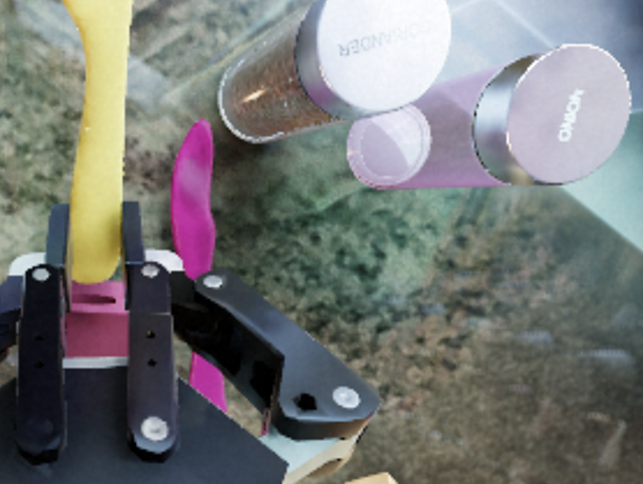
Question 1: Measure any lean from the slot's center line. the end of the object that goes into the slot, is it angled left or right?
right
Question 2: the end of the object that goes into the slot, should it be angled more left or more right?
left
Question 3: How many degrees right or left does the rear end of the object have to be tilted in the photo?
7° right.
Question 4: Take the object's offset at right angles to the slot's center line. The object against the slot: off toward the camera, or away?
away
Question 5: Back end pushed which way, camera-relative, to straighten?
Away from the camera.
